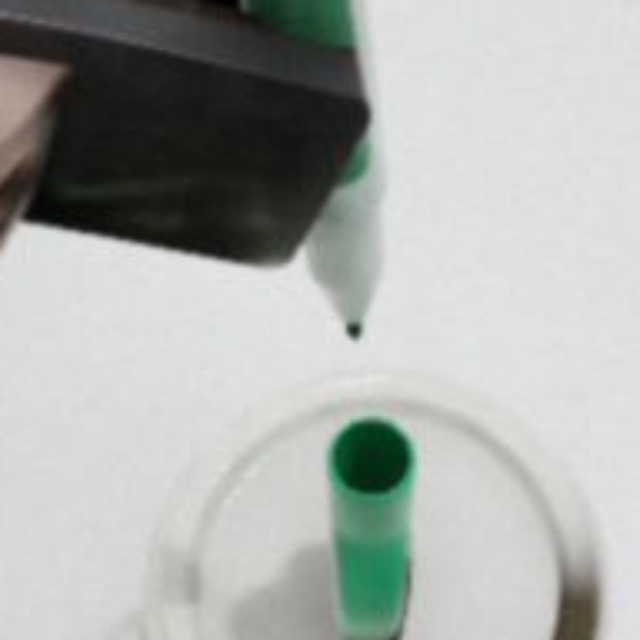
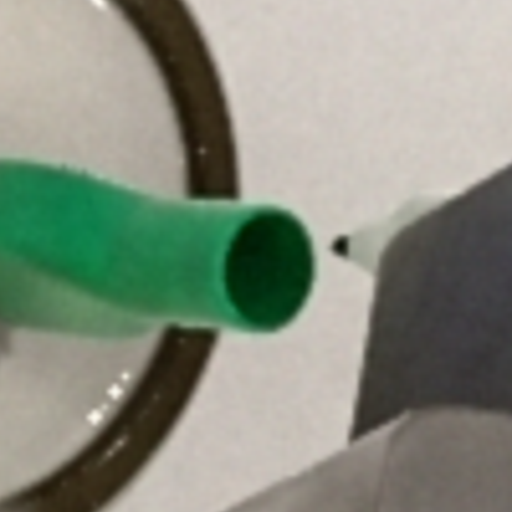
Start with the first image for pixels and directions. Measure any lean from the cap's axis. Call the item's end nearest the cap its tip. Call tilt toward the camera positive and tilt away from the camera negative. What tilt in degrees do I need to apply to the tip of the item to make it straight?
-7.3°
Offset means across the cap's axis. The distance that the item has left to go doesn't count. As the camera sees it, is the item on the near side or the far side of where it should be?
the far side
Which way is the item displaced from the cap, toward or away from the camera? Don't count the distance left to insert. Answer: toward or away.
away
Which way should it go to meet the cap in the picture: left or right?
Right
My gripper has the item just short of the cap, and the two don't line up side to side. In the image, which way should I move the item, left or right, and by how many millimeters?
Right, 1.6 mm
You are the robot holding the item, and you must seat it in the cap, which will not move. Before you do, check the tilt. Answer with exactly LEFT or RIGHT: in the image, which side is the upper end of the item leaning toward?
LEFT
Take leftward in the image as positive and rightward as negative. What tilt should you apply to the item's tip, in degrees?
2.3°
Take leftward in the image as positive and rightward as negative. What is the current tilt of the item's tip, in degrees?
-2.3°
